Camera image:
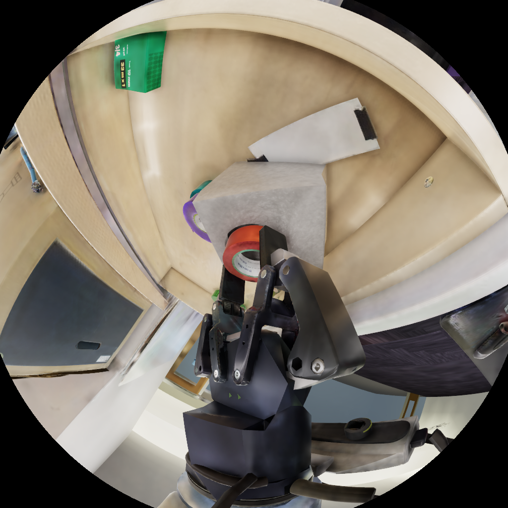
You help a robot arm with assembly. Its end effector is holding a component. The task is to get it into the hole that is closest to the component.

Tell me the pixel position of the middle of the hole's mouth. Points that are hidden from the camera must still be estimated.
[254, 247]
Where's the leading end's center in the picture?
[256, 248]
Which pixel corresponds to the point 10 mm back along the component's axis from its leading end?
[255, 256]
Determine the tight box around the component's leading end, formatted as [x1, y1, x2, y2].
[227, 224, 286, 267]
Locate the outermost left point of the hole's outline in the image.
[224, 242]
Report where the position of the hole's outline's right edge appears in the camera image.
[283, 252]
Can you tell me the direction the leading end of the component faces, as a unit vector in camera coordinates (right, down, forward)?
[0.12, -0.73, 0.67]
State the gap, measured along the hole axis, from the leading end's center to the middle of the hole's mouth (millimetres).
0.9 mm
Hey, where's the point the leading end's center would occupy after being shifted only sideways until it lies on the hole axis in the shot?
[253, 248]
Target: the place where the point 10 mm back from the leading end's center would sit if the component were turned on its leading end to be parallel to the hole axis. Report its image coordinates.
[255, 256]
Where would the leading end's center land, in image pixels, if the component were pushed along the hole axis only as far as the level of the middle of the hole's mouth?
[256, 247]
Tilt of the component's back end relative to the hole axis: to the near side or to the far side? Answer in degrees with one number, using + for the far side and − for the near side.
0
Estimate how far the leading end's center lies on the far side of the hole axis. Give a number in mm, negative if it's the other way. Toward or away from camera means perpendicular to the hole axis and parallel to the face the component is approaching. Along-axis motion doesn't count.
-0.7
